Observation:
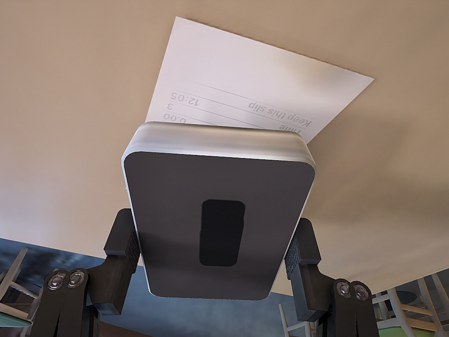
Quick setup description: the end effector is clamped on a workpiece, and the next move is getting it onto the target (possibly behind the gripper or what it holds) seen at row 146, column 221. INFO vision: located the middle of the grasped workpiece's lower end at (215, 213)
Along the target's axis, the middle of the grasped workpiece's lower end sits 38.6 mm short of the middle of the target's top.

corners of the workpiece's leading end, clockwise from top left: (134, 118), (308, 130), (263, 269), (157, 265)
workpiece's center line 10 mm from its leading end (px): (214, 231)
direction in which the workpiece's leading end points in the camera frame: [0.00, -0.61, 0.79]
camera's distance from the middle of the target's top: 13.4 cm
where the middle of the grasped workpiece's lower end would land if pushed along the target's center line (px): (219, 154)
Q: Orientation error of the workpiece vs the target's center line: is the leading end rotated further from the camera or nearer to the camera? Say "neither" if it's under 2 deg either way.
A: further
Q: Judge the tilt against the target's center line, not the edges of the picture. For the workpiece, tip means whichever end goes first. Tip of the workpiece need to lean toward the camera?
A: Yes
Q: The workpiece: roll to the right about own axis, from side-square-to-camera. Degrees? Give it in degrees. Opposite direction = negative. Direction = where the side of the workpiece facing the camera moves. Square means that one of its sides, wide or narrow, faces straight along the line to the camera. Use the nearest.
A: +2
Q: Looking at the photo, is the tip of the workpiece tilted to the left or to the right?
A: To the left.
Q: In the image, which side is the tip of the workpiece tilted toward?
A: Left
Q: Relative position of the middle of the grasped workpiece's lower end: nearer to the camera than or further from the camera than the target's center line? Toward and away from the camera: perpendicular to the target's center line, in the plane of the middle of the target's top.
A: further
